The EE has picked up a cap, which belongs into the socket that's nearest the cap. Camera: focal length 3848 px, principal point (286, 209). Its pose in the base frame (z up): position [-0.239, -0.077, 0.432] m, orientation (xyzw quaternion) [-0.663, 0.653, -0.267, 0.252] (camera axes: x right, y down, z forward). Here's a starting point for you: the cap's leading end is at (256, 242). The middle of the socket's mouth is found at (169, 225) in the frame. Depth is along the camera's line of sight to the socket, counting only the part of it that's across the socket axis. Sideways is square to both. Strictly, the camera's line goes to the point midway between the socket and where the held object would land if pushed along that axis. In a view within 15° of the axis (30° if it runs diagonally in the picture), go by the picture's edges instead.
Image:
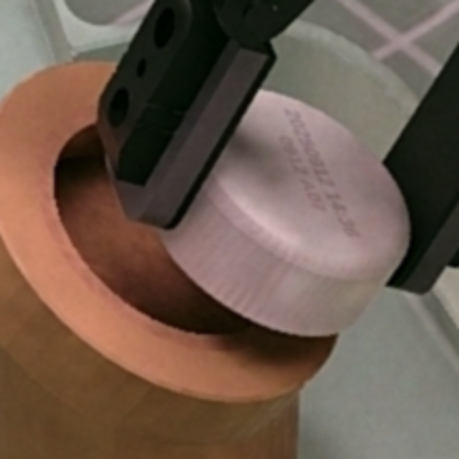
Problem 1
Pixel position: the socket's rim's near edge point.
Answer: (110, 289)
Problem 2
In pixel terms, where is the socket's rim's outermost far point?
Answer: (224, 164)
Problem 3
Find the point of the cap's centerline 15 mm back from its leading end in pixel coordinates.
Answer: (302, 178)
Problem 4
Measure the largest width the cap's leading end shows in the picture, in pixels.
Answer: 258 px
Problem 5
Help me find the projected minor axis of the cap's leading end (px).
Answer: 140 px
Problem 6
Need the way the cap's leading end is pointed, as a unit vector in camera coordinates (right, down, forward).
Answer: [-0.49, 0.69, 0.53]
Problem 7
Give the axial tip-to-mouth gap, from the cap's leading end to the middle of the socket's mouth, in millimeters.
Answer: 6.2 mm
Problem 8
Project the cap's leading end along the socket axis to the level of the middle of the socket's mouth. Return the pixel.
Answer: (236, 264)
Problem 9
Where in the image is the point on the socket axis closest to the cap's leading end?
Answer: (188, 203)
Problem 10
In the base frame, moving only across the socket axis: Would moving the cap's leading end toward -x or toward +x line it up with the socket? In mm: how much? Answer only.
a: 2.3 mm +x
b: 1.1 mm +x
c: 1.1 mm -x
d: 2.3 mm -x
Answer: a
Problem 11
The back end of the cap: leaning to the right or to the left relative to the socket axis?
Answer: Left
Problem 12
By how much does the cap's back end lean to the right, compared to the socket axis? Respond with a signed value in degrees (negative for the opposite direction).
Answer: -5
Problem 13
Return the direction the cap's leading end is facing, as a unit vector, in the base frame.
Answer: [-0.14, 0.47, -0.87]
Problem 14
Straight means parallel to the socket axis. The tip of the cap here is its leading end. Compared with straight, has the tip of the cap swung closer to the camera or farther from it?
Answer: closer
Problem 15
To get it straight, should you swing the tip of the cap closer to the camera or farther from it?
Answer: farther
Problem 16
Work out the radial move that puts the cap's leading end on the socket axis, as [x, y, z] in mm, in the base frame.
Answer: [2.3, 11.1, 6.4]
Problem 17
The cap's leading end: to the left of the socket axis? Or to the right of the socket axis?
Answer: Right
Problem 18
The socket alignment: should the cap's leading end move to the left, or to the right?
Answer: Left
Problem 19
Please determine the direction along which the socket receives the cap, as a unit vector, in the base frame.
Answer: [0.00, 0.50, -0.86]
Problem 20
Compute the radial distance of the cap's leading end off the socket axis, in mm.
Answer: 13.0 mm
